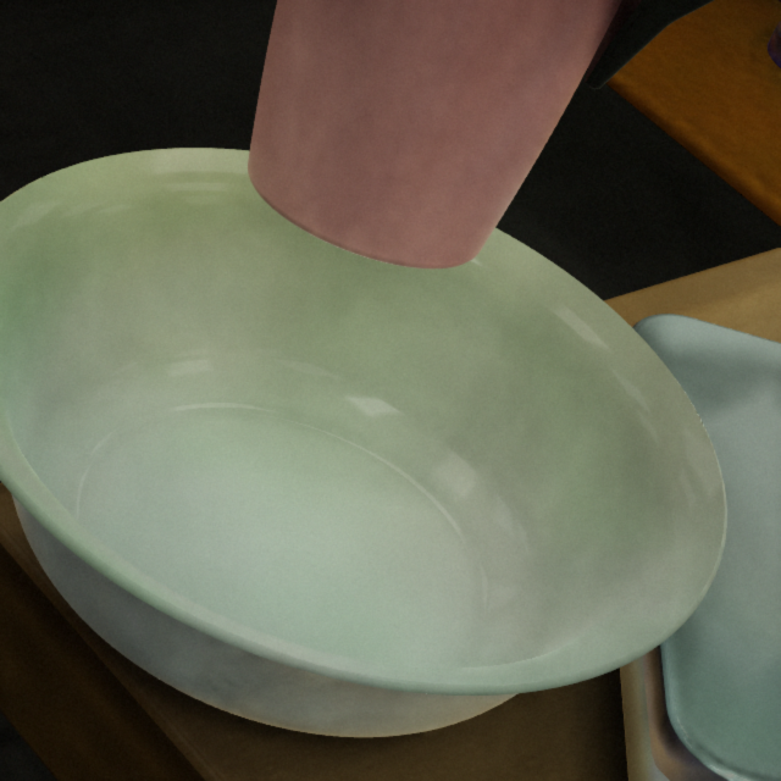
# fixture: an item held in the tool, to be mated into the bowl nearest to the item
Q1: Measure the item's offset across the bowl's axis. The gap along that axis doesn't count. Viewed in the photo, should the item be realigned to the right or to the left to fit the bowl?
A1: Right
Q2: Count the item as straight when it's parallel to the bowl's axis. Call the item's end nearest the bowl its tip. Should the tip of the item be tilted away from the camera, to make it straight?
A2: Yes
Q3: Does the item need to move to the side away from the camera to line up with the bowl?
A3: No
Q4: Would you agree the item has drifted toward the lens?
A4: No
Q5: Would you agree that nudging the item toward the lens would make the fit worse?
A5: No
